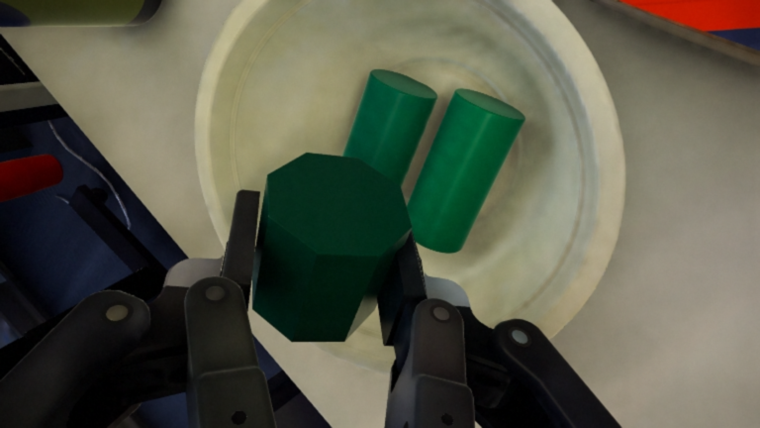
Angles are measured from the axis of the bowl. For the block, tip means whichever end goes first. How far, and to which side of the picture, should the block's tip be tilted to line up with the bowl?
12° to the left
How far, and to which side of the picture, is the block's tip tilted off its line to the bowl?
12° to the right
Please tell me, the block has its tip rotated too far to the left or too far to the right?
Too far to the right.
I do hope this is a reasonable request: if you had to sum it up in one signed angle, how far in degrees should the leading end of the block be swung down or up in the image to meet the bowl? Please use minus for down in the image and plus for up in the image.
-11°
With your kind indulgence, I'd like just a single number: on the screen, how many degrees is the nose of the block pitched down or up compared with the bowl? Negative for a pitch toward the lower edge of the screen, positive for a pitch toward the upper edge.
+11°
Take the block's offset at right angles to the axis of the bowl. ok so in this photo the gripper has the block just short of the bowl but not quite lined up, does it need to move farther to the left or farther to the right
farther to the left
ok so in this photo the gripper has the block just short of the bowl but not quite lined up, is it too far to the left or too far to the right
too far to the right
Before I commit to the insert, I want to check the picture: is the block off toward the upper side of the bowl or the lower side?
It's off toward the lower side in the picture.
